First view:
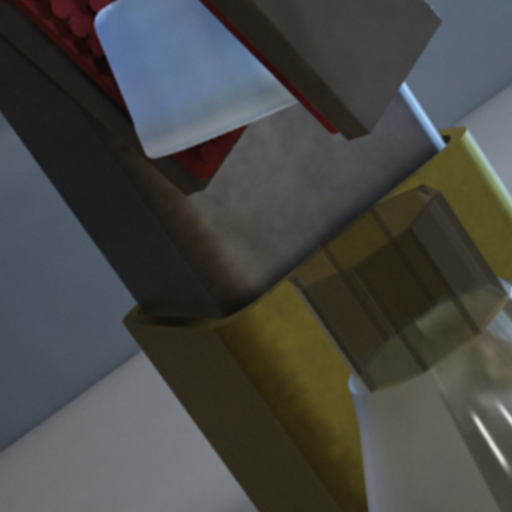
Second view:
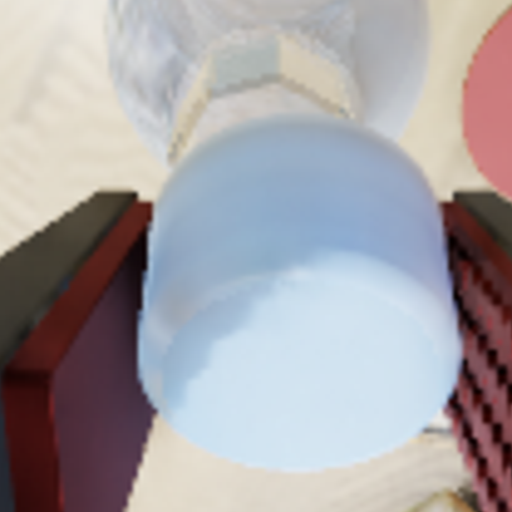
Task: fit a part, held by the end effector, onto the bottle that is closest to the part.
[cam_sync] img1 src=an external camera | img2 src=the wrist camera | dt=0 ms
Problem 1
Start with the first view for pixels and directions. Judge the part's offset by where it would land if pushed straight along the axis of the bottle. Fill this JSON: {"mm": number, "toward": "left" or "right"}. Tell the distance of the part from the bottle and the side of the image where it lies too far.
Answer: {"mm": 4, "toward": "left"}
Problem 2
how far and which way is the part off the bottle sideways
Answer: 4 mm left
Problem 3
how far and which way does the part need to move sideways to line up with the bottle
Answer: 4 mm right
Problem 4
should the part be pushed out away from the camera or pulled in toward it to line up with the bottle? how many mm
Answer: pulled in toward the camera, 2 mm
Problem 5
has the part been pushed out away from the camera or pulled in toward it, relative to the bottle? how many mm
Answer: pushed out away from the camera, 2 mm
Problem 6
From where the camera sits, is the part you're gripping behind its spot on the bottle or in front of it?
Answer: Behind
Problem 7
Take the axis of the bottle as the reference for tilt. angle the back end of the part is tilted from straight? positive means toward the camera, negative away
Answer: -8°
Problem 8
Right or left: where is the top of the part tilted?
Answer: right
